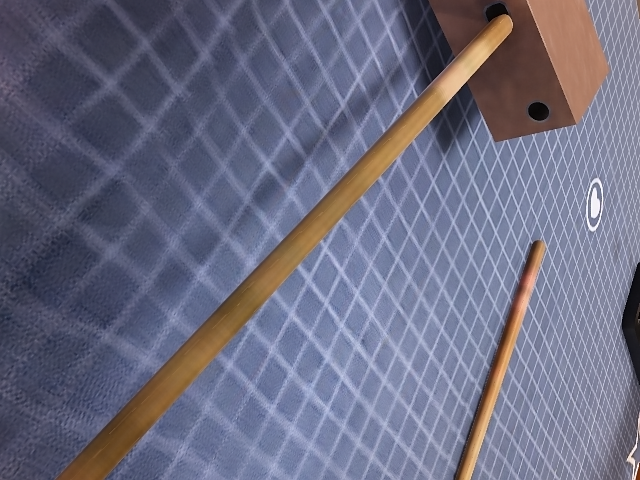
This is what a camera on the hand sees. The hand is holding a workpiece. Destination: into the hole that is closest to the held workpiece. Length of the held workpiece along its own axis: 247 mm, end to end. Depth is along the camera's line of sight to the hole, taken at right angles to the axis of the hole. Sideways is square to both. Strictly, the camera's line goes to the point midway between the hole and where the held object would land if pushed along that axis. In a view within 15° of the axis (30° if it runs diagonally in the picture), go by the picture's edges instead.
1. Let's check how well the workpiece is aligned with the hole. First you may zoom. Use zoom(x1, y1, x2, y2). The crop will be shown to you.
zoom(460, 0, 560, 100)
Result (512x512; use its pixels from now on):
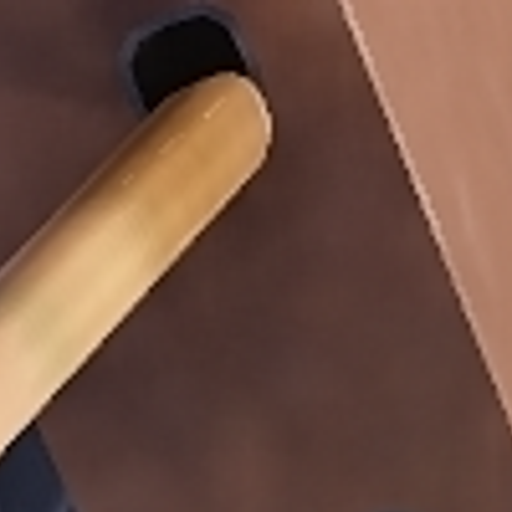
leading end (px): (230,112)
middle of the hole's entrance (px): (191,78)
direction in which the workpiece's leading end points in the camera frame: [0.56, -0.62, 0.55]
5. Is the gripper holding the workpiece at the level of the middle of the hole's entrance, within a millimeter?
no
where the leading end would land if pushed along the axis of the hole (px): (255,84)
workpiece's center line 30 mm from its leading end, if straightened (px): (50,315)
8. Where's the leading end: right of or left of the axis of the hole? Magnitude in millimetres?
right, 4 mm
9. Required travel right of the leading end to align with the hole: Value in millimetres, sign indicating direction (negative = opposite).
-4
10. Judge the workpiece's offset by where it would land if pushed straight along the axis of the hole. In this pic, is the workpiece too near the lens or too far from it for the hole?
Too near
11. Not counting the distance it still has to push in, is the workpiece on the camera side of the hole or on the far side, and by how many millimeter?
On the camera side, 3 mm.
